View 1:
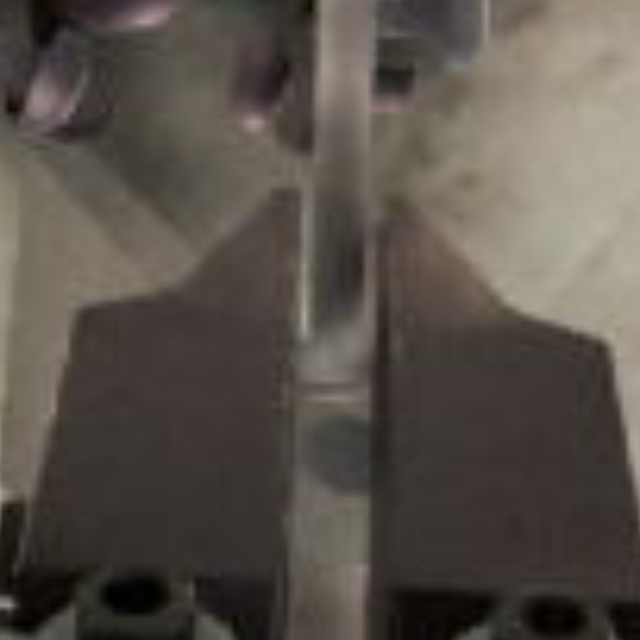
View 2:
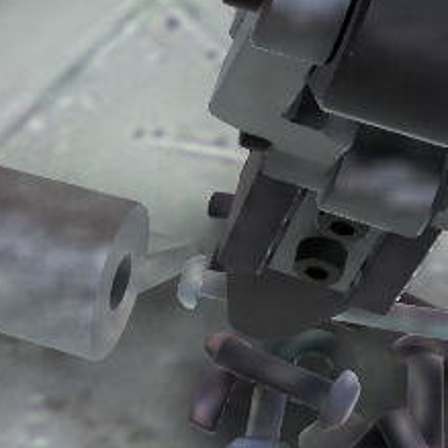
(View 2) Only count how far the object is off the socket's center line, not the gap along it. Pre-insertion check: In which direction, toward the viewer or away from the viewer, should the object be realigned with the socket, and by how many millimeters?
Toward the viewer, 1.2 mm
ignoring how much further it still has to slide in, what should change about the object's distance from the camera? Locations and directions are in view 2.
make it closer
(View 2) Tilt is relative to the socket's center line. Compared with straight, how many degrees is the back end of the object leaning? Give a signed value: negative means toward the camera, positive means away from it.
+5°
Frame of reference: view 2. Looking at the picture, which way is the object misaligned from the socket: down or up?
Up
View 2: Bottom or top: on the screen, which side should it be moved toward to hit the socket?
bottom
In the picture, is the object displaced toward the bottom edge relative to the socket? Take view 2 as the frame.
No
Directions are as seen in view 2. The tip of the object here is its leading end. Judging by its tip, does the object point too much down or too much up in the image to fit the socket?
down
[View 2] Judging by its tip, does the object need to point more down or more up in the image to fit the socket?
up
